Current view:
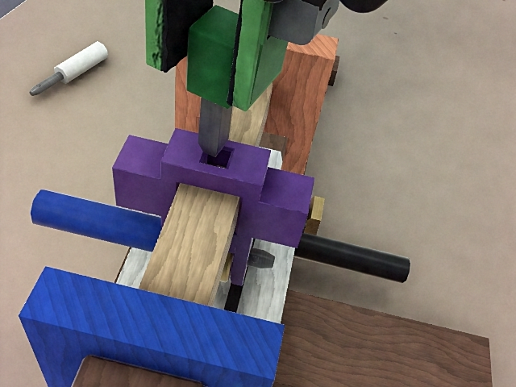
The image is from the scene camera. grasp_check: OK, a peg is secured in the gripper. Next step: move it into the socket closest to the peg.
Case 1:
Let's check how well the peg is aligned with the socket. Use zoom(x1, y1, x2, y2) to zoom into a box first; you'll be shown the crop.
zoom(160, 60, 280, 180)
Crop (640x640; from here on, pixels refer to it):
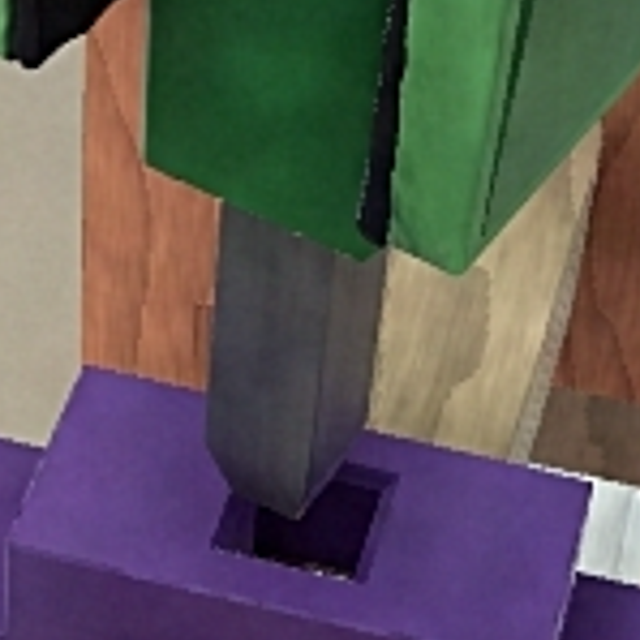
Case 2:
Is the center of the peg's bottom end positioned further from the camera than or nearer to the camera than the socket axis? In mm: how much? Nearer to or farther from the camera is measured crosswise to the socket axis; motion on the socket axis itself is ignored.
further, 1.0 mm
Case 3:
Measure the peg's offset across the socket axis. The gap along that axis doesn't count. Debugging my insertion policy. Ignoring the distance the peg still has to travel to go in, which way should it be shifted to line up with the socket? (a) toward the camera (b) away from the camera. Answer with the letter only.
a
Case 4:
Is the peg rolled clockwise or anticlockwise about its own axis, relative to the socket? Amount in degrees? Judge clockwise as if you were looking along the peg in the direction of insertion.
clockwise, 16°
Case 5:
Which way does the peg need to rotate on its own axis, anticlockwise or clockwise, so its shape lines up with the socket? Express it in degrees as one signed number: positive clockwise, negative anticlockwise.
-16
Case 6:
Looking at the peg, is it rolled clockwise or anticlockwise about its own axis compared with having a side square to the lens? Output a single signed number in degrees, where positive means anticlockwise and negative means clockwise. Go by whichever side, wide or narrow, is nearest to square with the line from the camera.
-26
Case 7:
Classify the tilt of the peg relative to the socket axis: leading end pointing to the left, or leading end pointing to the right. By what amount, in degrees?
0°
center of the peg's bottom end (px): (281, 485)
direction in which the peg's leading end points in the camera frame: [-0.13, 0.64, 0.76]
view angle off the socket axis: 44°
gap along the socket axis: 1.1 mm
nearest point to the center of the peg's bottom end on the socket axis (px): (307, 498)
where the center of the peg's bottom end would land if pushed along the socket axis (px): (280, 496)
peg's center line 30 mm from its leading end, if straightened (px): (311, 129)
